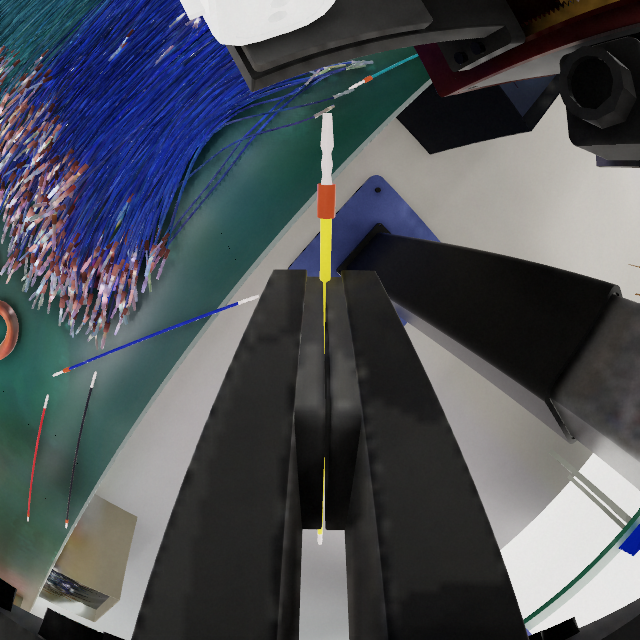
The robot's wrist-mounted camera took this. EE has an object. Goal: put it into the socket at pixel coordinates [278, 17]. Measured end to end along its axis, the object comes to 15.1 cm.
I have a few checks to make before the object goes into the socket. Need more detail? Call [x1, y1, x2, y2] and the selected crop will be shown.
[140, 0, 510, 370]
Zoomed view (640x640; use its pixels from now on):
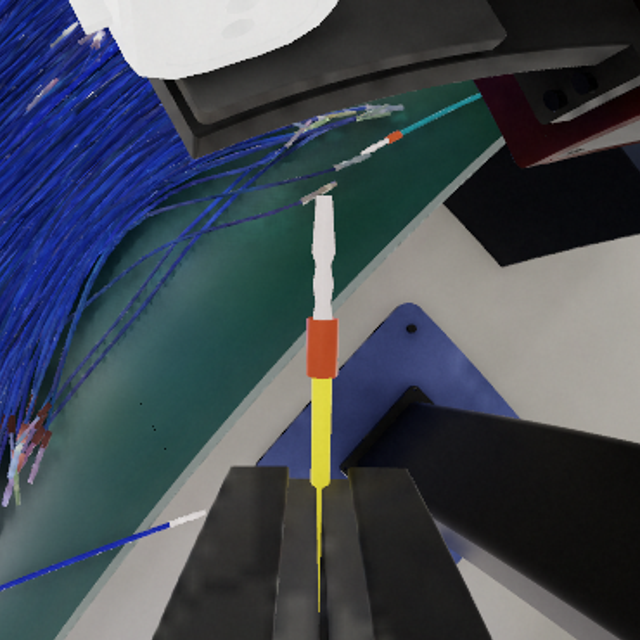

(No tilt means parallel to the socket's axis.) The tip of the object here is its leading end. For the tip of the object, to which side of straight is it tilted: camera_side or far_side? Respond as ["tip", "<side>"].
["tip", "camera_side"]

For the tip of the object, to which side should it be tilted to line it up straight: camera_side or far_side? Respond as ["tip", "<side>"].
["tip", "far_side"]

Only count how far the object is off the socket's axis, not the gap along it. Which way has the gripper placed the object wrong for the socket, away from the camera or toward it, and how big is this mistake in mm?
Away from the camera, 6.9 mm.

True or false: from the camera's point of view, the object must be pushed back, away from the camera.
False
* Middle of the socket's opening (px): (239, 31)
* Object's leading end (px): (324, 196)
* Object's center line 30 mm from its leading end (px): (320, 489)
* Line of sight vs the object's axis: 85°
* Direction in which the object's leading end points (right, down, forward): [0.01, -0.86, -0.51]
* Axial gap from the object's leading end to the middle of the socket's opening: 16.2 mm
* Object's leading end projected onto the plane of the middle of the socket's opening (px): (251, 60)
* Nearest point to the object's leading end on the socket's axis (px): (321, 180)
